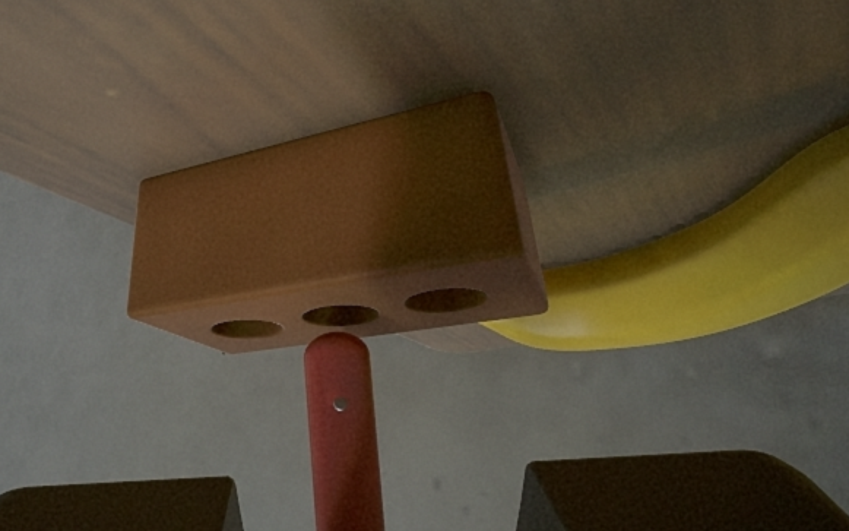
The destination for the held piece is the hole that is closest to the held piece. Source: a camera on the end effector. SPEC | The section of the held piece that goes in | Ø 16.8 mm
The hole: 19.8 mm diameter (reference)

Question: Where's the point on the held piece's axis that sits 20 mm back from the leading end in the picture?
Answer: (341, 416)

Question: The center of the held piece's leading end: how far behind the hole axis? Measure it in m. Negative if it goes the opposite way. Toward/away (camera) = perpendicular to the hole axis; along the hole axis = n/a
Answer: -0.0016

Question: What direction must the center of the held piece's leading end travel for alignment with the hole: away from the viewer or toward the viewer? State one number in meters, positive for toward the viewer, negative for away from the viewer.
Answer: -0.0016

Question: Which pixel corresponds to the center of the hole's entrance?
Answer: (340, 315)

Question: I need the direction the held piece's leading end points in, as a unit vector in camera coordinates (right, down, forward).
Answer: [-0.05, -0.88, 0.47]

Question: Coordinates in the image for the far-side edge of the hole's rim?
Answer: (340, 325)

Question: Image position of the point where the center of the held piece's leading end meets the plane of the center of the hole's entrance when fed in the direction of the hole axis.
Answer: (333, 314)

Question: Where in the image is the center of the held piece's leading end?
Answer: (334, 334)

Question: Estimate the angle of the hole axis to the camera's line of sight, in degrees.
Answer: 75

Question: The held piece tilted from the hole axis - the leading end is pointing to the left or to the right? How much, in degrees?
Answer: 1° left

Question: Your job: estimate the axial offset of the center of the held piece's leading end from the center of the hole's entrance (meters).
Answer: 0.0051

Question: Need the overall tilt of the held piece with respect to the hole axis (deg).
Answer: 2
